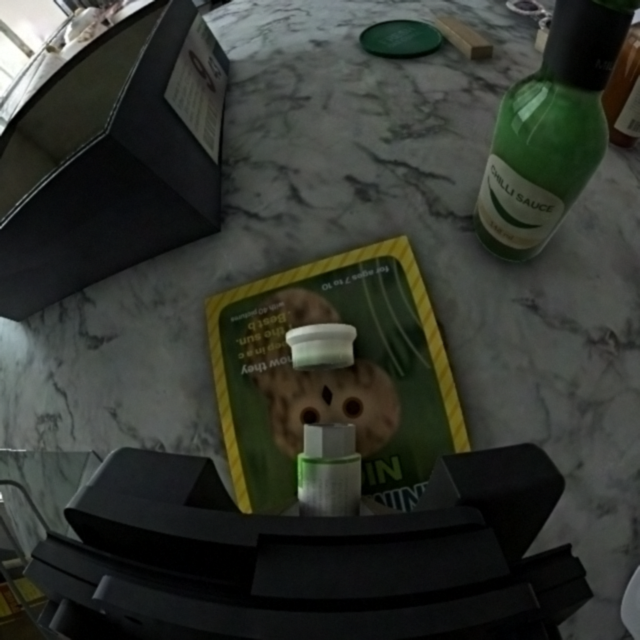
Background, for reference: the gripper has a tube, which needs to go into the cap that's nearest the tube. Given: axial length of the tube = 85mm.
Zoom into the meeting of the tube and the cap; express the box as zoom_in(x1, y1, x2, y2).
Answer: zoom_in(180, 310, 430, 560)
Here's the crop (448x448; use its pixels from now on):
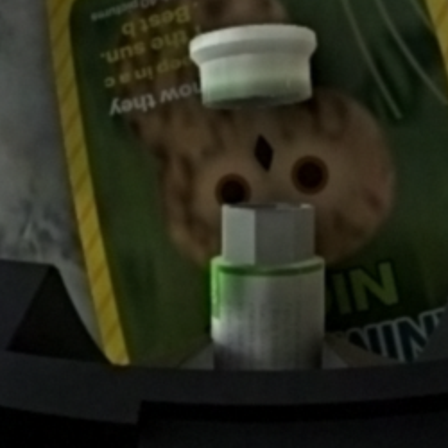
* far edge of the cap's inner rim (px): x=257, y=106
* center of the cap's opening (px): x=257, y=101
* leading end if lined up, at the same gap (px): x=265, y=204
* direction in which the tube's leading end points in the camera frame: [0.00, -0.97, 0.24]
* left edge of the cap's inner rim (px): x=209, y=105
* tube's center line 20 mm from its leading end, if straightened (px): x=273, y=282
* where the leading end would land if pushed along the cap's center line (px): x=258, y=100
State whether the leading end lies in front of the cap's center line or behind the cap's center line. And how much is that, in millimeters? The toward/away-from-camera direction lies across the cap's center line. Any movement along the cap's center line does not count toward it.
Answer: Hard to tell from this view: somewhere between 7.0 mm in front and 12.0 mm behind. I'd look again from closer, or from another side.
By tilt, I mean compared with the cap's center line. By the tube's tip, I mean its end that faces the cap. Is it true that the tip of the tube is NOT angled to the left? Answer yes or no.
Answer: yes
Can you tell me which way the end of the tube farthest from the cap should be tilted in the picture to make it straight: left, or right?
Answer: Right
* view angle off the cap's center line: 84 degrees
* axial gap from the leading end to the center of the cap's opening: 27.3 mm
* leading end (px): x=267, y=205
